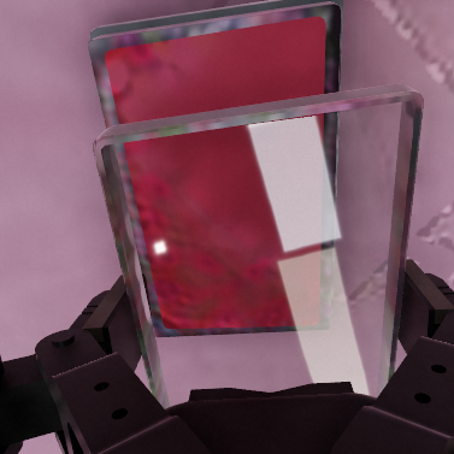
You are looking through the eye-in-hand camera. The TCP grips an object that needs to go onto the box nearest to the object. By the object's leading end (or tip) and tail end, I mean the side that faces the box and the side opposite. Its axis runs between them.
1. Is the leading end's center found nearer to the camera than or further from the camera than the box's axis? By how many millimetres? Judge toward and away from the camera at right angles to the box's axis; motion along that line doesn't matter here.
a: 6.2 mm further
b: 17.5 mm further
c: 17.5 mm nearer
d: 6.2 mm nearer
b

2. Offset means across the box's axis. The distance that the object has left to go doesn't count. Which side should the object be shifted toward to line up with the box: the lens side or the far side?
the lens side

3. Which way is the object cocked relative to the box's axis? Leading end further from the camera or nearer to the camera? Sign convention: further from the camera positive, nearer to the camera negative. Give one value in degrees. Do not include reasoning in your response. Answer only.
2.6

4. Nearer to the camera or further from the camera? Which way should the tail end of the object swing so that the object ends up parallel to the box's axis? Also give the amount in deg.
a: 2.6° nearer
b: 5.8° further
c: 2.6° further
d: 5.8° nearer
c

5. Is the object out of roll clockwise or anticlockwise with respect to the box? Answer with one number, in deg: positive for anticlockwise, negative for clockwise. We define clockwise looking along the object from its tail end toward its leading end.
0.4

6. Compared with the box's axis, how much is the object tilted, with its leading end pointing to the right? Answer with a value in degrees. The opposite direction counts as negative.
-0.3

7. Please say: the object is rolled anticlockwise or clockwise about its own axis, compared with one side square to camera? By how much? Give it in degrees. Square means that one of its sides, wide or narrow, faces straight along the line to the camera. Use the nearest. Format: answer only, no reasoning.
1.3° anticlockwise

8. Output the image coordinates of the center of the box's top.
(228, 206)

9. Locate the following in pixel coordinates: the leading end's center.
(265, 300)

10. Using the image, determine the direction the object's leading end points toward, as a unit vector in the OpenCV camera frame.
[-0.02, -0.47, 0.88]

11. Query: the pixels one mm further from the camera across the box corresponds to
2.5

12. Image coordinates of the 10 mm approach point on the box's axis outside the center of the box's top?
(226, 220)

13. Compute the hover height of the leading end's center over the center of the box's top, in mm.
29.5

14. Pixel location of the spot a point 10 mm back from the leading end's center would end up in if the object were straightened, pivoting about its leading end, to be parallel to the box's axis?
(266, 321)

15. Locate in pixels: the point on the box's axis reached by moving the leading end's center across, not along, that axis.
(223, 252)

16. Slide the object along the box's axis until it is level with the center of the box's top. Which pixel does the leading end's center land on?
(264, 249)
